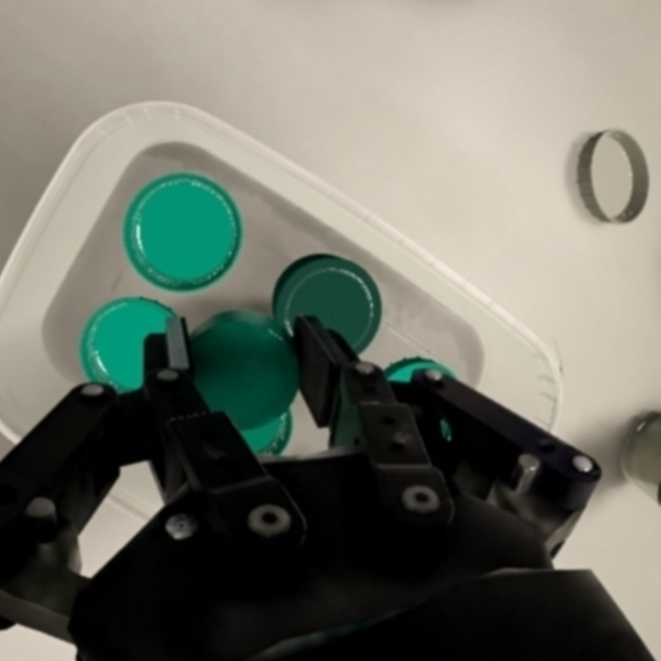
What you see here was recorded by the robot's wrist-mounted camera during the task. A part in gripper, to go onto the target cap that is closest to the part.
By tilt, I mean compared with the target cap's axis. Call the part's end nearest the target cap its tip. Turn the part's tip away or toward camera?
away
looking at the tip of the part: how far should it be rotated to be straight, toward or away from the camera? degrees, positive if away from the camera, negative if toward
+8°
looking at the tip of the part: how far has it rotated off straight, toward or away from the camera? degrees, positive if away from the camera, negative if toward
-8°
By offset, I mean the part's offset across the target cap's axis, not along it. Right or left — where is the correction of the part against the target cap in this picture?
Left
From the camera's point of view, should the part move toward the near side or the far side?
Toward the far side.
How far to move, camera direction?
26 mm away from the camera.
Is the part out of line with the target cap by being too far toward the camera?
Yes
